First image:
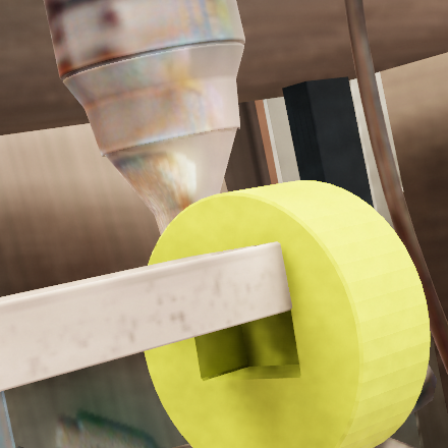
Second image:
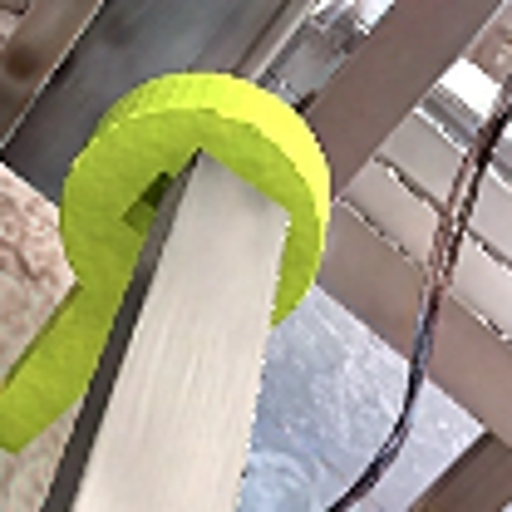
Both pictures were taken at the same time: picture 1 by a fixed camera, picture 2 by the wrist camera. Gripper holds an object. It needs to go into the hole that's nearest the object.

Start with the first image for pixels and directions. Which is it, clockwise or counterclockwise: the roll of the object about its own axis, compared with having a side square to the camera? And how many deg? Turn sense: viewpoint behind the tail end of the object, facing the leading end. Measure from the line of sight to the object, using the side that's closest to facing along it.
4 deg clockwise
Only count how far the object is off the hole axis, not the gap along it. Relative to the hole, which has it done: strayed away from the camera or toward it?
toward
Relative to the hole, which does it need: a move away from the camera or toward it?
away
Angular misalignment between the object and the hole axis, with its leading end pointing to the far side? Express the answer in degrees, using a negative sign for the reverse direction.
1
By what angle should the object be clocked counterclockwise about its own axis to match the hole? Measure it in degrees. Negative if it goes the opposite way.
-3
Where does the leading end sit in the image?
(239, 282)
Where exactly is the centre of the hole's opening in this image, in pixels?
(243, 340)
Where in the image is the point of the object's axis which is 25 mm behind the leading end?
(161, 301)
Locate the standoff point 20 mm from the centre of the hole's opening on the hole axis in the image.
(181, 358)
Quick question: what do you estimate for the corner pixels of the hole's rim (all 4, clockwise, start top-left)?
(189, 304), (288, 296), (301, 377), (201, 381)
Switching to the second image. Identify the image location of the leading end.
(227, 202)
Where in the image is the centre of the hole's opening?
(189, 232)
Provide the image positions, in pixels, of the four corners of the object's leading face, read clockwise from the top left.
(199, 146), (291, 213), (254, 255), (163, 190)
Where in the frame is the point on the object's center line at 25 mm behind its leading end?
(214, 249)
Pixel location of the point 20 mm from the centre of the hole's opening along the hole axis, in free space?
(175, 269)
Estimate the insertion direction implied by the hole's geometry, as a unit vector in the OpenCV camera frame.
[0.15, -0.36, 0.92]
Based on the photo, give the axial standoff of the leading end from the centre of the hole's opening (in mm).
0
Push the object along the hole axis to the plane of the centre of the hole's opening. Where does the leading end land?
(227, 201)
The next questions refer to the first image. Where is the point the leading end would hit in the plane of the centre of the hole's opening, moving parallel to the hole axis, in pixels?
(240, 282)
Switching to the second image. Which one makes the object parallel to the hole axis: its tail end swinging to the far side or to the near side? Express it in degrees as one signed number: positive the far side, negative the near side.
0
